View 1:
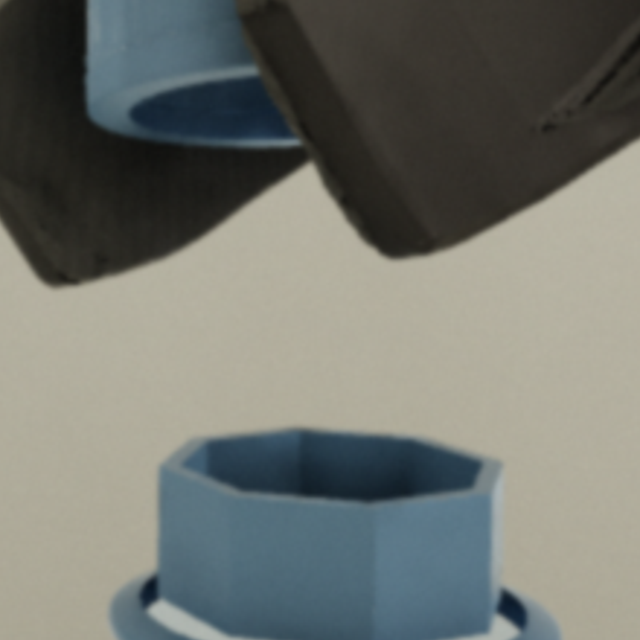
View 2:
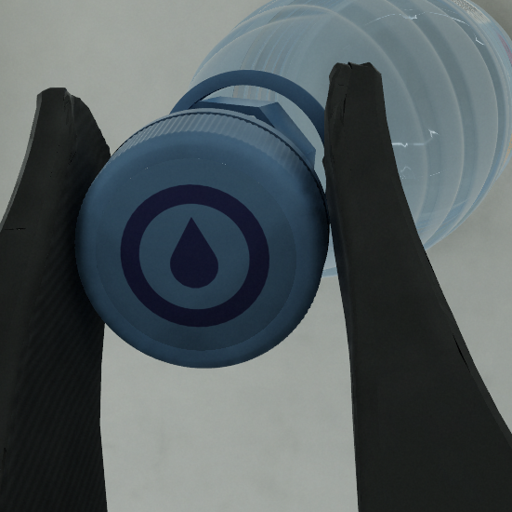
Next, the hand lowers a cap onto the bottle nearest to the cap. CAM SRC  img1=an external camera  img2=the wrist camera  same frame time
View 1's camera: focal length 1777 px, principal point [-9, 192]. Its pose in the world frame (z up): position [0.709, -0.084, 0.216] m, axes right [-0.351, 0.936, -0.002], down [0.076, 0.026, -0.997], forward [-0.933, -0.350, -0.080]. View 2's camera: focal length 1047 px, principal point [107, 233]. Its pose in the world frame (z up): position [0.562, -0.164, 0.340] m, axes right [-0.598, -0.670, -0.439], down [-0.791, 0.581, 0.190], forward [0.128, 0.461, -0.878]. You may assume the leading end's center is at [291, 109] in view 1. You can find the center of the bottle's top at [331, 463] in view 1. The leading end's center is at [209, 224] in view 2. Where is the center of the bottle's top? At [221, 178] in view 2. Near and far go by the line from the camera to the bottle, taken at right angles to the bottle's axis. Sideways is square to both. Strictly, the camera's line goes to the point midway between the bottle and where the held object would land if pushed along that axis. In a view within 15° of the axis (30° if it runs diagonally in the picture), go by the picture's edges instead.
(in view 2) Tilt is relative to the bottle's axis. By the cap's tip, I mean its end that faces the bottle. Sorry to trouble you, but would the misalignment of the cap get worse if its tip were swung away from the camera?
Yes
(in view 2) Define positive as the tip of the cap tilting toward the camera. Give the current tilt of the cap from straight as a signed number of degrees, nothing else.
-9
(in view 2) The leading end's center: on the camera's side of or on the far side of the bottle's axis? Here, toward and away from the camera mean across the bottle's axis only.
camera's side
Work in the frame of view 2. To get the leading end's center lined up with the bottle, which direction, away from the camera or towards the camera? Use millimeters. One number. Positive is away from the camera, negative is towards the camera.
5.9
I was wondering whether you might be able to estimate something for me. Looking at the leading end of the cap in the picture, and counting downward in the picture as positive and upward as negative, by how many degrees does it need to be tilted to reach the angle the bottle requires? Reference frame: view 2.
+11°
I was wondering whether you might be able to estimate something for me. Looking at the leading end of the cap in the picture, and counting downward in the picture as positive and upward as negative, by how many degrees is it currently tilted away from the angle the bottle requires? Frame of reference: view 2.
-11°
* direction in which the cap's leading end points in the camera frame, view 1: [0.01, 0.99, -0.16]
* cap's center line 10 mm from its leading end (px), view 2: [197, 248]
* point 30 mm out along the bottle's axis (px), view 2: [143, 211]
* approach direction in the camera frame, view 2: [0.44, -0.19, 0.88]
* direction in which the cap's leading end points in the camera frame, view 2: [0.23, -0.30, 0.92]
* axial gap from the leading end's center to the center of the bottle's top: 25.8 mm
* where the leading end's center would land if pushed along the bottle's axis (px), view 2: [268, 193]
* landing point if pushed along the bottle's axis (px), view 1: [287, 441]
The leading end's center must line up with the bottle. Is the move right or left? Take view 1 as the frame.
right
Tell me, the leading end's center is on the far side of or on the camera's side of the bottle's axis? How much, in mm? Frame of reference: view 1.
far side, 7.1 mm
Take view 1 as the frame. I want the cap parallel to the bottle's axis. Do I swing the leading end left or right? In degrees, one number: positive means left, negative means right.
3
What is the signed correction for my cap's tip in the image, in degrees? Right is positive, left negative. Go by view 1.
-3°
